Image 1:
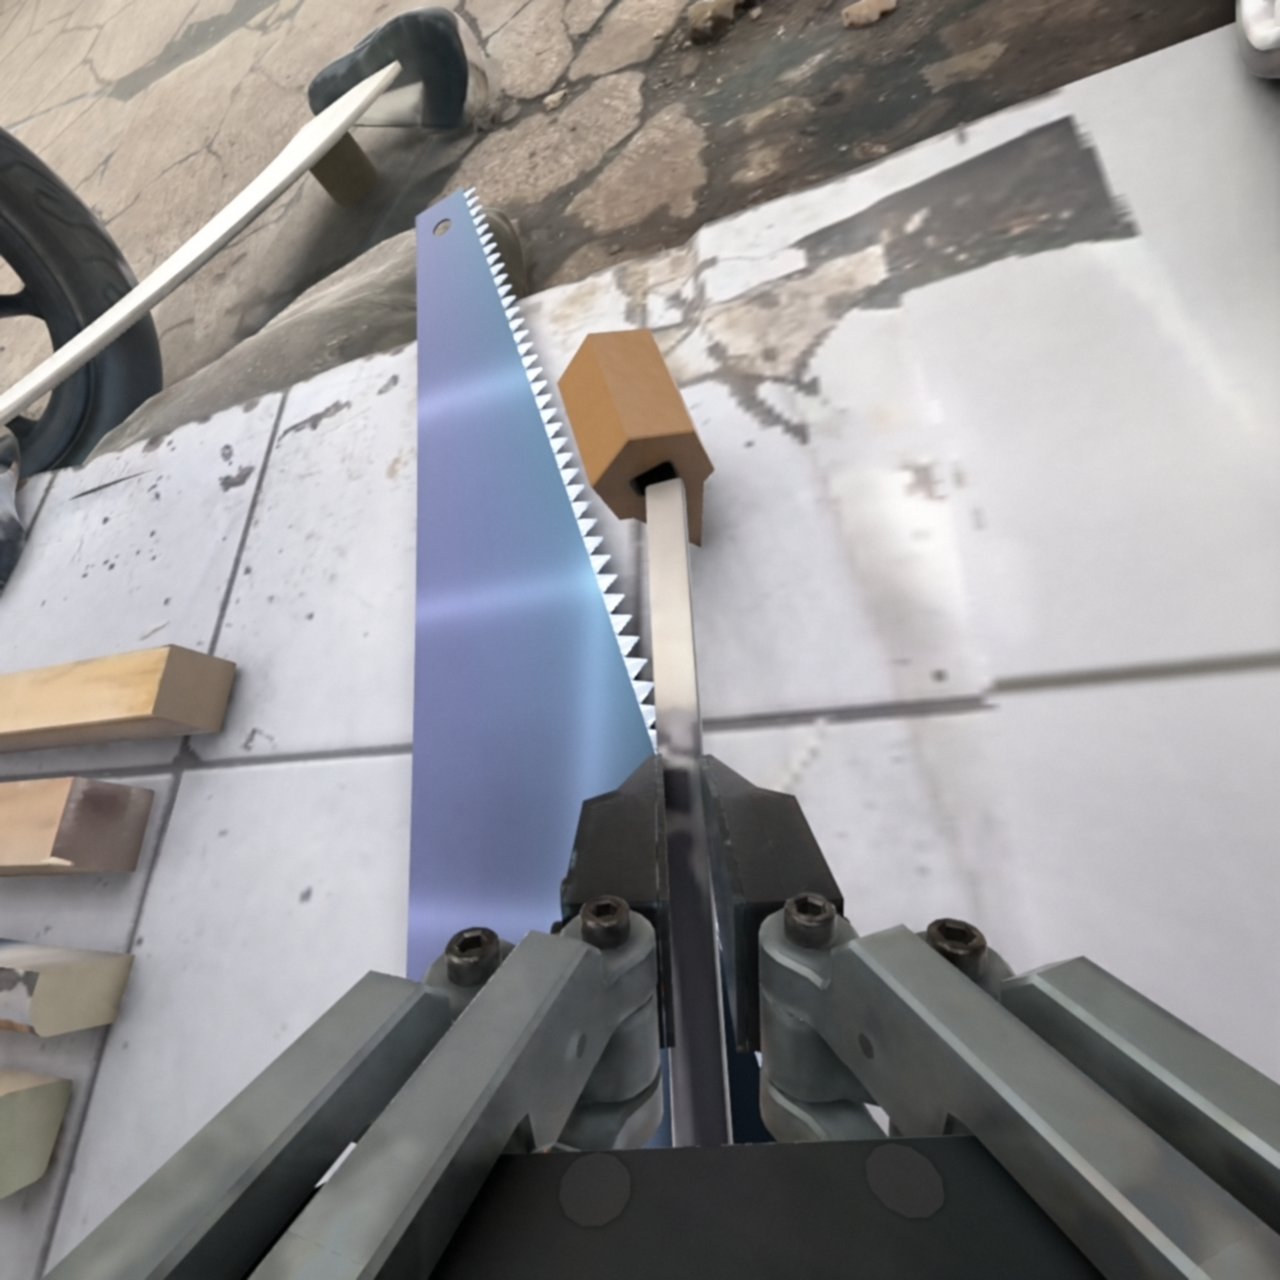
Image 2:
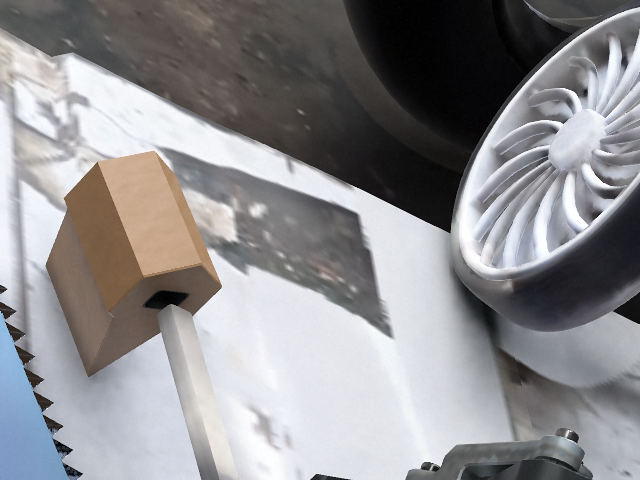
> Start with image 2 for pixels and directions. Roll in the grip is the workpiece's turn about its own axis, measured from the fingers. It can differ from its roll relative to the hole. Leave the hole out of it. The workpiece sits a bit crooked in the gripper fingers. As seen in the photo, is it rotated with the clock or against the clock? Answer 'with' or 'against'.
against
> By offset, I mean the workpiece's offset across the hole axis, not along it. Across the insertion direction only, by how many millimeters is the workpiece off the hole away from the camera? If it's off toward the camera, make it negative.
+1.6 mm
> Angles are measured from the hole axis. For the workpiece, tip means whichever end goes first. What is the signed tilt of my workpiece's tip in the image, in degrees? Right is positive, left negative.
5°
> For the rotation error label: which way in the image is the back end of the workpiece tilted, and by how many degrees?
Left, 5°
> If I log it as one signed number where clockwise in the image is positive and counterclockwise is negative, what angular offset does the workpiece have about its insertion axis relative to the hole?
11°
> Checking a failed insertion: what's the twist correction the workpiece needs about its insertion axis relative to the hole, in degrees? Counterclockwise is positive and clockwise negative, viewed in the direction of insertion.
11°
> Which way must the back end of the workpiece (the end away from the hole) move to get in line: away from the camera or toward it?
Away from the camera
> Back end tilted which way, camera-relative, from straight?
Toward the camera.
